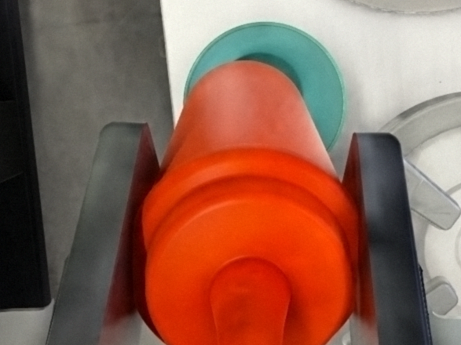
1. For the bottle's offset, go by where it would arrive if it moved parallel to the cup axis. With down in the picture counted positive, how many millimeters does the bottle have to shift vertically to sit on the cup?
-4.3 mm
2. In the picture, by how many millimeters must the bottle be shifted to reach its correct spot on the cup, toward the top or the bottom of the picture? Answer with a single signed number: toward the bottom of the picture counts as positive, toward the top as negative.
-4.3 mm
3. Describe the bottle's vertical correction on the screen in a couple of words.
Move it up
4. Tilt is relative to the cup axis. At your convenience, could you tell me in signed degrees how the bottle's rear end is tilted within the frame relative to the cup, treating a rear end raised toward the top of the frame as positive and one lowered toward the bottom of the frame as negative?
-10°
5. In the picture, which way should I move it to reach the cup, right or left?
right
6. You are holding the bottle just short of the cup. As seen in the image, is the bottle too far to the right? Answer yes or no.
No
